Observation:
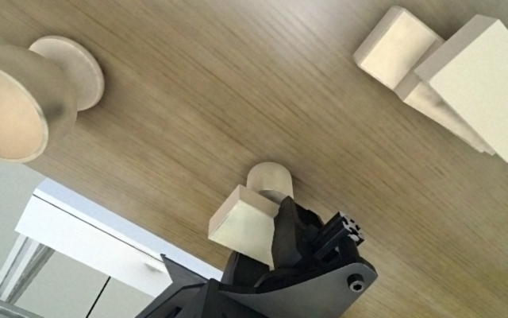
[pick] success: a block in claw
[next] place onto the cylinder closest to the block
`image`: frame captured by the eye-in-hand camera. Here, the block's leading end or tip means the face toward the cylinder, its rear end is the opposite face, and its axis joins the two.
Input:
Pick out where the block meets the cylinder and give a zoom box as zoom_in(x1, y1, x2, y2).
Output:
zoom_in(160, 128, 350, 318)
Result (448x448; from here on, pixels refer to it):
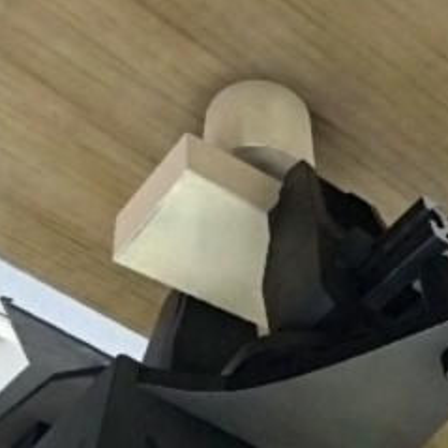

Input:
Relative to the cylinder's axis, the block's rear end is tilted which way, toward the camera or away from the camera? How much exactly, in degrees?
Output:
toward, 1 deg

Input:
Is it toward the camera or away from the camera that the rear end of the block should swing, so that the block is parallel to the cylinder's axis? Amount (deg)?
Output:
away, 1 deg

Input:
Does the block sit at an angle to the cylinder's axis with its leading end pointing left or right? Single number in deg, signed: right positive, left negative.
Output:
-6

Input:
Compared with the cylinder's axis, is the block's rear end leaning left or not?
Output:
no

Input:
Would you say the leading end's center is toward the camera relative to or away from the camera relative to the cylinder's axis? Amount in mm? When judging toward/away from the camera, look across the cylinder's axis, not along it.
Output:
away, 5.5 mm

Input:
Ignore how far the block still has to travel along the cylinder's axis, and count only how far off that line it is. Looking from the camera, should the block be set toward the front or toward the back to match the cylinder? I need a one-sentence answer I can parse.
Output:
It should be set toward the front.
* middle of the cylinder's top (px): (257, 192)
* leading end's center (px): (256, 228)
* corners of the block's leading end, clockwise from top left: (186, 130), (389, 238), (313, 310), (115, 217)
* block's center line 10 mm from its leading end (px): (260, 258)
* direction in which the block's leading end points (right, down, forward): [-0.05, -0.51, 0.86]
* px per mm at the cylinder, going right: 4.0
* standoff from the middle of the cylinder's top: 6.8 mm
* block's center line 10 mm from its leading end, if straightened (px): (255, 258)
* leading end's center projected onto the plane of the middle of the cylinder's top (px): (256, 209)
